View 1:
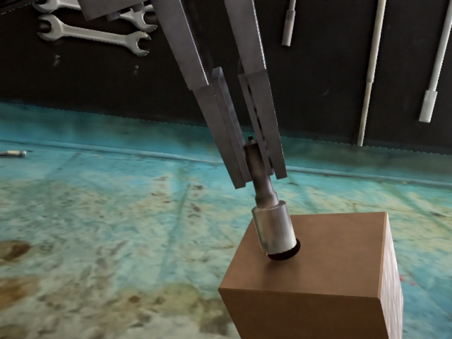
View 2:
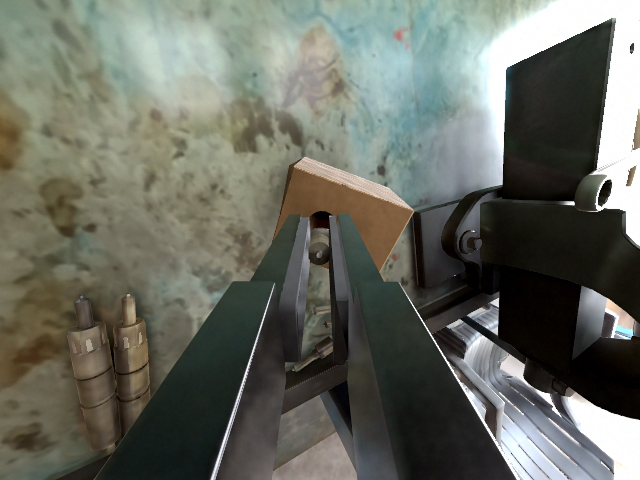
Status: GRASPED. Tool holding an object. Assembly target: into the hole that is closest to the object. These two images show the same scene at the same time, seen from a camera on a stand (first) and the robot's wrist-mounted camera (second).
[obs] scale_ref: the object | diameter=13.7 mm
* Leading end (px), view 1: [279, 247]
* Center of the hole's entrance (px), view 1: [283, 247]
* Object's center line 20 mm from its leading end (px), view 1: [266, 198]
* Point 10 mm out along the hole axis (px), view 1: [276, 229]
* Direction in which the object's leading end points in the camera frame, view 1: [0.26, 0.96, 0.12]
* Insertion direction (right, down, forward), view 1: [0.33, 0.83, 0.45]
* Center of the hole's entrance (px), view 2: [321, 225]
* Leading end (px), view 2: [320, 241]
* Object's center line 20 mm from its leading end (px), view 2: [320, 245]
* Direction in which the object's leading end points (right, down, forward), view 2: [0.01, -0.08, 1.00]
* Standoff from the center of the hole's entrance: 5.8 mm
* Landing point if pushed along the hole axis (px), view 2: [321, 236]
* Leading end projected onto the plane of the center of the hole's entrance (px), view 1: [283, 258]
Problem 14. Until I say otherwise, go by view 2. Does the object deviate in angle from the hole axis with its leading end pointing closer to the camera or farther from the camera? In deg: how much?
20.7° farther
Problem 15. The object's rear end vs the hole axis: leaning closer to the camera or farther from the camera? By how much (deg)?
20.7° closer
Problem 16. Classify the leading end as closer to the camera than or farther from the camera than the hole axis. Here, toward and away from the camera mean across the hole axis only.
Farther
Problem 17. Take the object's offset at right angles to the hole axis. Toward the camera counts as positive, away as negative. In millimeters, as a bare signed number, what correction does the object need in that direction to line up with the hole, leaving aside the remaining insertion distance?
6.1
